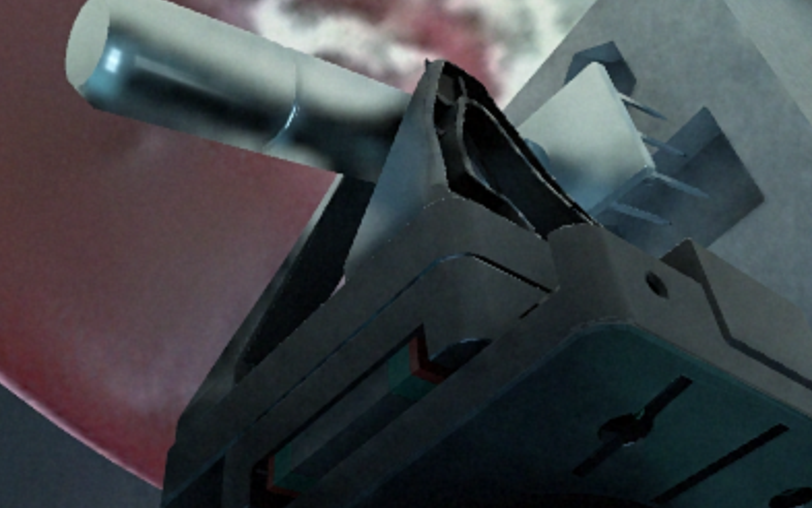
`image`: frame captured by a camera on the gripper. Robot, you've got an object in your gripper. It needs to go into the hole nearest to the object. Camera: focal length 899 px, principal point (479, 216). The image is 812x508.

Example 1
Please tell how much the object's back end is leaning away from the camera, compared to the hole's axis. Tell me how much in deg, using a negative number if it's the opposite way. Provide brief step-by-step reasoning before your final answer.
If it were straight, the object would be seen about 41° from end-on
It's seen about 36° from end-on
Its back end leans 41 - 36 = 5° closer to the camera, so its leading end points farther from the camera
Answer: -5

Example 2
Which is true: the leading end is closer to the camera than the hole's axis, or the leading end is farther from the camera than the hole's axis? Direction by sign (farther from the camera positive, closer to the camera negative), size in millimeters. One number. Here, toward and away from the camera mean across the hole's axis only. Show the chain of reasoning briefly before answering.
Leading end at (617, 210), hole at (664, 213)
Gap along the axis ≈ 19.0 mm
Pushed straight in, it lands at (663, 214)
Its miss has a component of 0.5 px farther from the camera
Scale that way ≈ 3.02 px/mm
Offset = 0.5 / 3.02 = 0.2 mm
Answer: 0.2

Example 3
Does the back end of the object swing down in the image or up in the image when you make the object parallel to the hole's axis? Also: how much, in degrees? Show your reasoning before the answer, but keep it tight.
Leading end at (617, 210)
50 mm back along its center line: (483, 167)
If it were straight, that would be at (466, 199)
The difference has a component of 32.9 px up in the image
At about 4.63 px/mm, that's 32.9 / 4.63 = 7.1 mm
Its back end leans asin(7.1 / 50) = 8° that way, so its leading end points down in the image
Answer: Down, 8 degrees

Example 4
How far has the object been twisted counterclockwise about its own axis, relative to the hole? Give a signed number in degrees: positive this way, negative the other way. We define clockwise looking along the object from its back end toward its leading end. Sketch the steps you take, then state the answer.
Across its leading end, its midline runs from (552, 259) to (688, 156)
Matched to the hole, that would run from (552, 261) to (688, 155)
So it's rolled about 1° clockwise
Answer: -1

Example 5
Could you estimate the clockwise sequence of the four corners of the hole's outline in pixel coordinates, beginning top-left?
(579, 224), (705, 104), (766, 199), (625, 314)

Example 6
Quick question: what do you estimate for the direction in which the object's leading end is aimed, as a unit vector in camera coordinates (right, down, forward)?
[0.68, 0.18, 0.71]

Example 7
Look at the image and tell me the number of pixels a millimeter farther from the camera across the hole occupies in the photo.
3.0

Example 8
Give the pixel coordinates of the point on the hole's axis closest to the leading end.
(617, 209)
